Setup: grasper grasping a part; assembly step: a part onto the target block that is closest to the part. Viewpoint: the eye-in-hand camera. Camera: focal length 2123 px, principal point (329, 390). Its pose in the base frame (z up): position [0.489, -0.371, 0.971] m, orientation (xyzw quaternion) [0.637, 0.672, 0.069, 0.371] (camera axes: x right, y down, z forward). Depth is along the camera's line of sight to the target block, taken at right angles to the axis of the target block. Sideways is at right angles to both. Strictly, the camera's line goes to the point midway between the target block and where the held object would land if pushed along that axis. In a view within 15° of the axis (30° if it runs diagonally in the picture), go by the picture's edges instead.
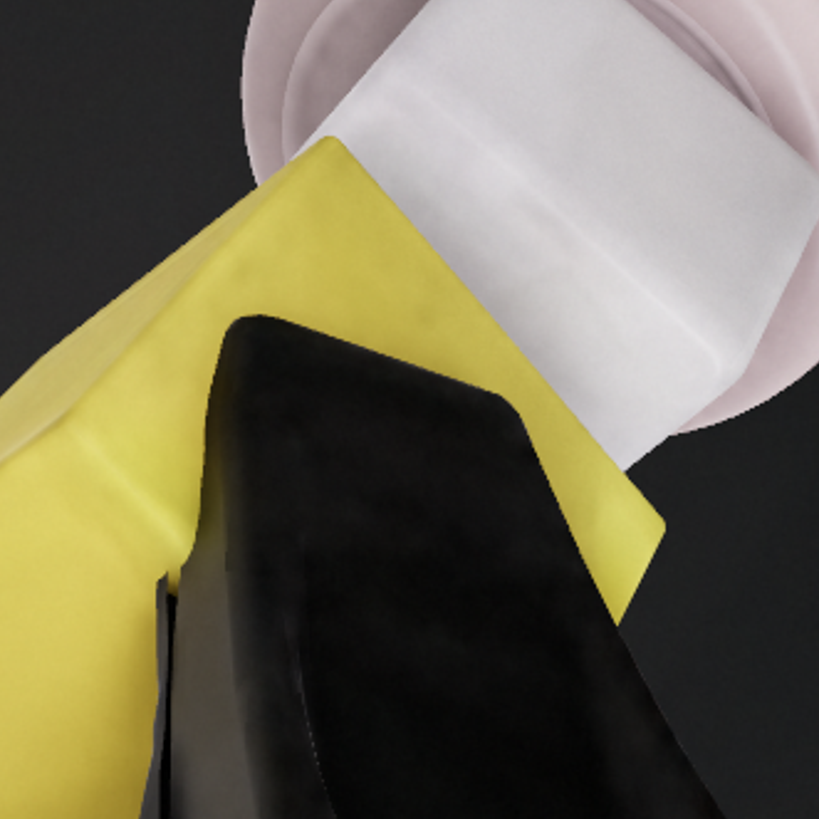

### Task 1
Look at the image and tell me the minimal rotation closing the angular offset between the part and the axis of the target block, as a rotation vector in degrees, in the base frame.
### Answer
[0, 2, 0]
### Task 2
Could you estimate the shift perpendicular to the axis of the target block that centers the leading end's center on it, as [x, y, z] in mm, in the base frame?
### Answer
[-2.4, 3.4, 0.0]
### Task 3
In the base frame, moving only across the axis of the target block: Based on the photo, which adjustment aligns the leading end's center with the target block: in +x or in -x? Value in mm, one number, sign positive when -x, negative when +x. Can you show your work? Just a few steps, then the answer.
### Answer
Move right ≈ 1.7 mm, along [0.51, 0.86, 0.00]
Move away from the camera ≈ -3.8 mm, along [0.86, -0.51, 0.00]
x: 1.7 × 0.51 + -3.8 × 0.86 = -2.4 mm
Answer: 2.4
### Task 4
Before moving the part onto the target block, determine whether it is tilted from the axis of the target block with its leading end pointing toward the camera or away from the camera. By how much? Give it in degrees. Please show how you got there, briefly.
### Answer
If it were straight, the part would be seen about 45° from end-on
It's seen about 43° from end-on
Its tail end leans 45 - 43 = 2° toward the camera, so its leading end points away from the camera
Answer: Away, 2°
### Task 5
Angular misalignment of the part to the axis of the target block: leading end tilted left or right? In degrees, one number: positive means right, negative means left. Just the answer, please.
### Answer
1
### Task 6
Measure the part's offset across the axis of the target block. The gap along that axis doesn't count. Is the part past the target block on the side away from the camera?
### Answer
Yes
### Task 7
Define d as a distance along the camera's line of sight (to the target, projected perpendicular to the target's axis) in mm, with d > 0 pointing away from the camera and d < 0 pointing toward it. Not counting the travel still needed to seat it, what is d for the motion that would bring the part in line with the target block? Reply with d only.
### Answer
-3.8
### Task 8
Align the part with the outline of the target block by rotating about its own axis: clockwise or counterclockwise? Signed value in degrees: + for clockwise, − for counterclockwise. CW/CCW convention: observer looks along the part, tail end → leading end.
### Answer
-9
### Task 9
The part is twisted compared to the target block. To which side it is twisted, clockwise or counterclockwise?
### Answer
Clockwise
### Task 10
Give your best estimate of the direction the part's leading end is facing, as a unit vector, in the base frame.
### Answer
[0.04, 0.00, -1.00]
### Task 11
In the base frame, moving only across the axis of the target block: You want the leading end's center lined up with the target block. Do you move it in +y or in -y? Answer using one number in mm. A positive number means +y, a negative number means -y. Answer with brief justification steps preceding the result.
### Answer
Move right ≈ 1.7 mm, along [0.51, 0.86, 0.00]
Move away from the camera ≈ -3.8 mm, along [0.86, -0.51, 0.00]
y: 1.7 × 0.86 + -3.8 × -0.51 = 3.4 mm
Answer: 3.4
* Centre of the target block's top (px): (430, 353)
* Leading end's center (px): (343, 435)
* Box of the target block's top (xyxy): [157, 65, 742, 596]
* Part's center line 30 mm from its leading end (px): (137, 713)
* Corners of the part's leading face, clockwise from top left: (41, 355), (335, 124), (681, 525), (350, 692)
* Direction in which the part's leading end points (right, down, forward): [0.41, -0.53, 0.74]
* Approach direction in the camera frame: [0.41, -0.57, 0.72]
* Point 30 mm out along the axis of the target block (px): (245, 624)
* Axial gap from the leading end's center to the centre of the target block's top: 8.0 mm
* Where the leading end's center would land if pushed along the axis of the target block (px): (388, 371)
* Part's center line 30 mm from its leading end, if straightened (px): (140, 727)
